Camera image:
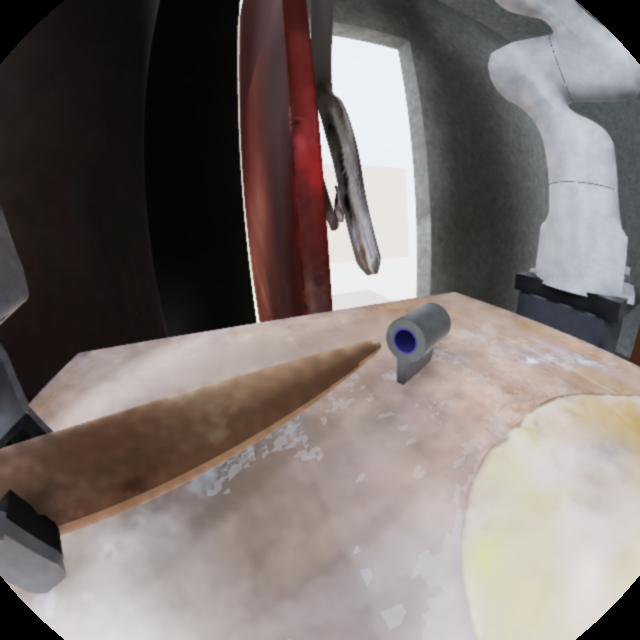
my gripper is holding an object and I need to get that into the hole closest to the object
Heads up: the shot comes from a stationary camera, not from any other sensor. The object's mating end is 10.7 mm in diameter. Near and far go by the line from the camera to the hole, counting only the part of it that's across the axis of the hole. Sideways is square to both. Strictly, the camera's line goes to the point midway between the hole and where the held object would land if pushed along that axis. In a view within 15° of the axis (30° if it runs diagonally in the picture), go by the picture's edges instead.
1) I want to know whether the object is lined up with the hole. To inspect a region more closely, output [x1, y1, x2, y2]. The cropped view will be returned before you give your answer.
[320, 290, 440, 410]
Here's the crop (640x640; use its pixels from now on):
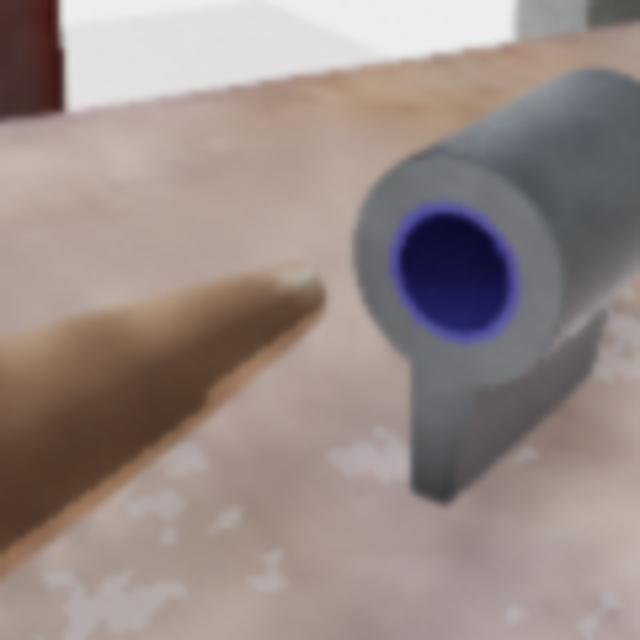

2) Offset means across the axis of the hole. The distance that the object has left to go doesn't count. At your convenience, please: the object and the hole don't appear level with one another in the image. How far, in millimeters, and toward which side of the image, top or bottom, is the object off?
Toward the top, 6.1 mm

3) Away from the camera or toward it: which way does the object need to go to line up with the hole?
toward

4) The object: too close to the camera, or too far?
Too far
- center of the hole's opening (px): (453, 273)
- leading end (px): (305, 291)
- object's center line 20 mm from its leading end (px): (161, 366)
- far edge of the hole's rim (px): (410, 300)
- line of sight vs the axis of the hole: 36.2°
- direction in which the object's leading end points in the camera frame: [0.72, -0.24, 0.65]
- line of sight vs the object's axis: 40.7°
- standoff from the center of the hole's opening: 17.2 mm
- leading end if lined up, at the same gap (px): (358, 338)
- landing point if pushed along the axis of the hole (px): (404, 231)
